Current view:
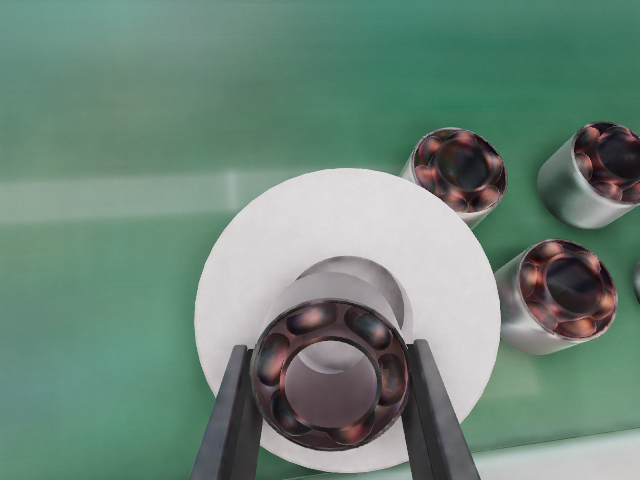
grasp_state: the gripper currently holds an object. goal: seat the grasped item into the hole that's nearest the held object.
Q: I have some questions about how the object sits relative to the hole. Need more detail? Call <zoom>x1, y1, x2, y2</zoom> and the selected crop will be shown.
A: <zoom>200, 190, 470, 460</zoom>
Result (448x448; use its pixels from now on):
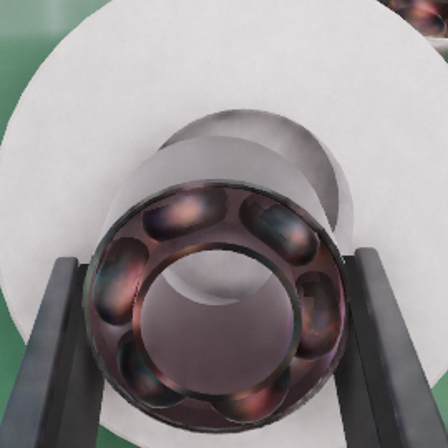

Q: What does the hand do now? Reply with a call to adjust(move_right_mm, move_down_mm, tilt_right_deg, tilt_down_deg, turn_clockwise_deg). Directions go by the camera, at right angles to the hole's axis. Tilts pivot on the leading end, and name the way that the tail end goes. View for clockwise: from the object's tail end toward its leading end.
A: adjust(5.7, -4.1, 0, -8, 0)
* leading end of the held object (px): (216, 244)
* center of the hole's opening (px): (243, 218)
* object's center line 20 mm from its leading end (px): (216, 282)
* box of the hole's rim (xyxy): [134, 109, 353, 327]
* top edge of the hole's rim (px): (243, 108)
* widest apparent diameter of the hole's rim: 221 px
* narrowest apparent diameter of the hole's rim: 217 px
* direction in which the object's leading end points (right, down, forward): [0.02, -0.16, 0.99]
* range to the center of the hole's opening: 18.7 cm

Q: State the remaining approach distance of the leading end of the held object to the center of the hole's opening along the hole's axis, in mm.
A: Hard to tell from nearly end-on: roughly 1 to 21 mm. A look from the side would settle it.
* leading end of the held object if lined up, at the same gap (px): (244, 224)
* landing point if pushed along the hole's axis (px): (216, 238)
